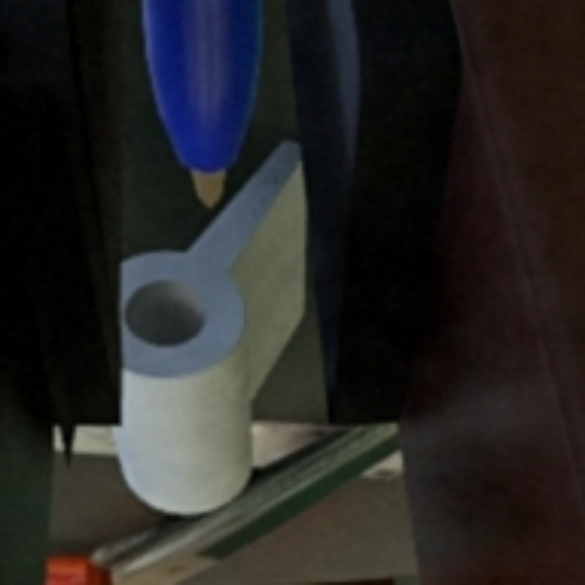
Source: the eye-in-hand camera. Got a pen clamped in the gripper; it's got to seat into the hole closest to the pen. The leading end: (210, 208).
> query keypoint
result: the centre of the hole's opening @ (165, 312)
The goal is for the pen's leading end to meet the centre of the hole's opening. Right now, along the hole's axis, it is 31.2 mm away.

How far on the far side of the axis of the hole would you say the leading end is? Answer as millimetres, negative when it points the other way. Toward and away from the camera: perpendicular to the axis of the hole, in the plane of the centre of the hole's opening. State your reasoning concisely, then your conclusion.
Leading end at (210, 208), hole at (165, 312)
Gap along the axis ≈ 31.2 mm
Pushed straight in, it lands at (222, 377)
Its miss has a component of 69.5 px toward the camera
Scale that way ≈ 7.82 px/mm
Offset = 69.5 / 7.82 = 8.9 mm
Answer: -8.9
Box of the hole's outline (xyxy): [124, 280, 207, 346]
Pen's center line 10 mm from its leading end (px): (206, 133)
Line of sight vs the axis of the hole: 31°
